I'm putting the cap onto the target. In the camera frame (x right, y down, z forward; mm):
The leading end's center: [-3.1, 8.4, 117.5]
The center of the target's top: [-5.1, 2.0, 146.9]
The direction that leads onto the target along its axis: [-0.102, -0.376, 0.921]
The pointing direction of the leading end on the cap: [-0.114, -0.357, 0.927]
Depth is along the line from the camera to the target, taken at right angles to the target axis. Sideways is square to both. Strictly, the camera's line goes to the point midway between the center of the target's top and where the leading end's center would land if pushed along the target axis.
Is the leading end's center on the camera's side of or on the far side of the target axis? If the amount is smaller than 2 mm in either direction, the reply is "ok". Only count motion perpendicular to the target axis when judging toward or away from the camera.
camera's side
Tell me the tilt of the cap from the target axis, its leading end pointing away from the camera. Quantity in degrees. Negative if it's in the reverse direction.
1
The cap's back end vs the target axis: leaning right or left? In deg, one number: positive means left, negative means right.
-1
